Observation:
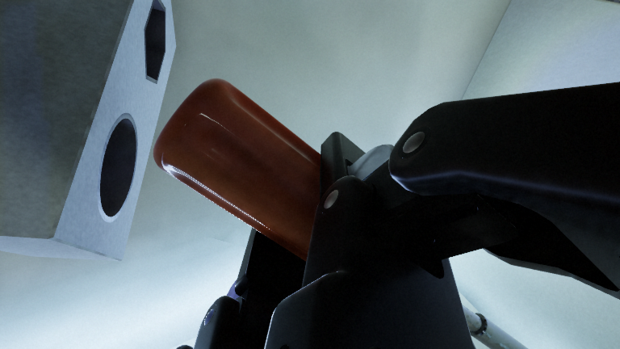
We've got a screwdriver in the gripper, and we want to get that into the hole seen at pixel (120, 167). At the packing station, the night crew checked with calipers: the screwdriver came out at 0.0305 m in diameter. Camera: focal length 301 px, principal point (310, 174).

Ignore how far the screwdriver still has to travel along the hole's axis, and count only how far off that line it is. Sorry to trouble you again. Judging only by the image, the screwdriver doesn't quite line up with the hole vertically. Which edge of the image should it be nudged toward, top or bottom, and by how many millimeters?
Bottom, 18.4 mm

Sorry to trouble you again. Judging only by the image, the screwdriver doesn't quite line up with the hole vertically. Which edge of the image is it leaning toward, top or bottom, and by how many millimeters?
Top, 18.4 mm

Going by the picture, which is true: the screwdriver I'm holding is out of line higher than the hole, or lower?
higher

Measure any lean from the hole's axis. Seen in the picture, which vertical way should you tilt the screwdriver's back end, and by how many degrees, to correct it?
Up, 27°

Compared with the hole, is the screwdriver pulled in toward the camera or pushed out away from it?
Pulled in

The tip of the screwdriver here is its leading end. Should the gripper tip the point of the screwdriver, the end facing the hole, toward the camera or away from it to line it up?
Away from it
